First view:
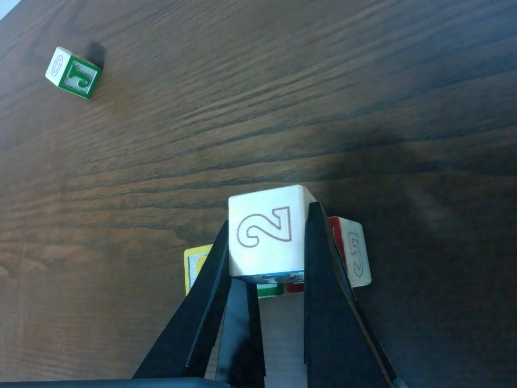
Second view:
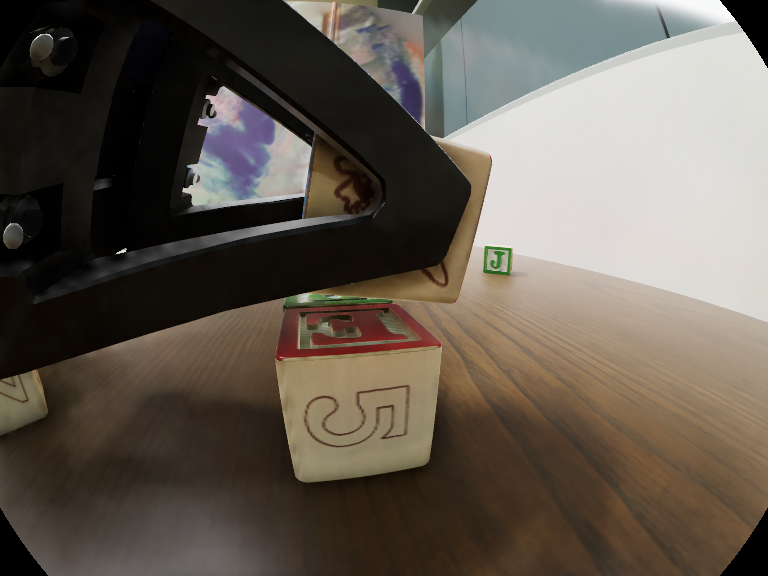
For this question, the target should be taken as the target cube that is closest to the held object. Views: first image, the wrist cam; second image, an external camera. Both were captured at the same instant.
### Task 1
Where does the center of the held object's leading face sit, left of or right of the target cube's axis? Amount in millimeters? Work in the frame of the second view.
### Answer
Right, 3.5 mm
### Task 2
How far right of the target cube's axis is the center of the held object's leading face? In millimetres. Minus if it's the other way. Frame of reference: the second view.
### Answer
+3.5
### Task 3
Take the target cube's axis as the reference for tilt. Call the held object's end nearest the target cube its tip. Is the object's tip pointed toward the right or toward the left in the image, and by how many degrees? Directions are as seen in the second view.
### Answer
Toward the left, 9°
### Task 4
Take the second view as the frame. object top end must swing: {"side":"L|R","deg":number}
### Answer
{"side":"L","deg":9}
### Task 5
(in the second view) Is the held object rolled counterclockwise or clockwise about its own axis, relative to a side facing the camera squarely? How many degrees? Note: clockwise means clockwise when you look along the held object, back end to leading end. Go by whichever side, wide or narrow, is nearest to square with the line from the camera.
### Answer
Counterclockwise, 13 degrees
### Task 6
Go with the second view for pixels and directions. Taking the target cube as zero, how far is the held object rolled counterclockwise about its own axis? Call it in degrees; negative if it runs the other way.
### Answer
-1
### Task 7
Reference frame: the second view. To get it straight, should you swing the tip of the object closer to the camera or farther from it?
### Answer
closer
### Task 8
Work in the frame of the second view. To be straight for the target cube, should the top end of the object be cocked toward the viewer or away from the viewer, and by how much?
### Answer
Away from the viewer, 10°
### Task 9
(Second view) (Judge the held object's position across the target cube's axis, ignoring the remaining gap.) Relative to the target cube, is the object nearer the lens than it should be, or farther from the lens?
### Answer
Farther
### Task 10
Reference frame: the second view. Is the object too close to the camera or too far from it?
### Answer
Too far
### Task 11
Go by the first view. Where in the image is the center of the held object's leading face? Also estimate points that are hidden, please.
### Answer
(290, 246)
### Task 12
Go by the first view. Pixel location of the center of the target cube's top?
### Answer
(311, 255)
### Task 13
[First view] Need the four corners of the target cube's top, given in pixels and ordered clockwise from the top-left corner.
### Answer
(277, 227), (339, 214), (351, 288), (285, 294)
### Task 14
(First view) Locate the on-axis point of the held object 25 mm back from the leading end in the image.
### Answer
(269, 232)
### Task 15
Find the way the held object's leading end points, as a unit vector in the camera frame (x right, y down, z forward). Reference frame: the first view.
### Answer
[0.38, 0.31, 0.87]
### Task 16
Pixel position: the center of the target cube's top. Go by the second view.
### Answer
(350, 324)
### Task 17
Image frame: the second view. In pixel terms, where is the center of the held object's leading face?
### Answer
(366, 273)
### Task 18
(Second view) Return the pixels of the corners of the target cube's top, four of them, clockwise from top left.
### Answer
(283, 307), (398, 301), (448, 345), (271, 359)
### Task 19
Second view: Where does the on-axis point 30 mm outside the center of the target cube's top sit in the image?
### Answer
(350, 177)
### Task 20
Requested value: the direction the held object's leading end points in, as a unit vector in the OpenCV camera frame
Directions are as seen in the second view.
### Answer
[-0.18, 0.91, 0.37]
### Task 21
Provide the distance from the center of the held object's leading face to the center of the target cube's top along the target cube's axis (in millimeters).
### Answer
10.0 mm
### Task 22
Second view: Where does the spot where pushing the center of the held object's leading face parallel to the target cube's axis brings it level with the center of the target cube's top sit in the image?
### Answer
(366, 316)
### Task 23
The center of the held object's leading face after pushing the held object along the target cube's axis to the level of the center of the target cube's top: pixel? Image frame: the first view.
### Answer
(301, 246)
